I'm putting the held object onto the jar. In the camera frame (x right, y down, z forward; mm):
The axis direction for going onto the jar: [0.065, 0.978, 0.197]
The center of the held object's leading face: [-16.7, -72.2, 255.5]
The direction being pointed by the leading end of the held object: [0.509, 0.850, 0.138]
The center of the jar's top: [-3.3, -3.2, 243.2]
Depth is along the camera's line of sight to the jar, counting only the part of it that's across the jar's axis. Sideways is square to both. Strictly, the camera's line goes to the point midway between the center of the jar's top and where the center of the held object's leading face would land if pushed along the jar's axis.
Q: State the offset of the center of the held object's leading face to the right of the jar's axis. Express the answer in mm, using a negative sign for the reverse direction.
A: -8.1
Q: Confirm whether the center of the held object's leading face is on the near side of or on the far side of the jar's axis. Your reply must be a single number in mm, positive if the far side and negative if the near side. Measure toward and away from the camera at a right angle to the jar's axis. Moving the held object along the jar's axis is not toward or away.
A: 26.1
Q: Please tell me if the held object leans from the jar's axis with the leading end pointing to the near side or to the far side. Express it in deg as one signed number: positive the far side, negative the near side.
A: -3
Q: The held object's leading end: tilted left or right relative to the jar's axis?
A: Right
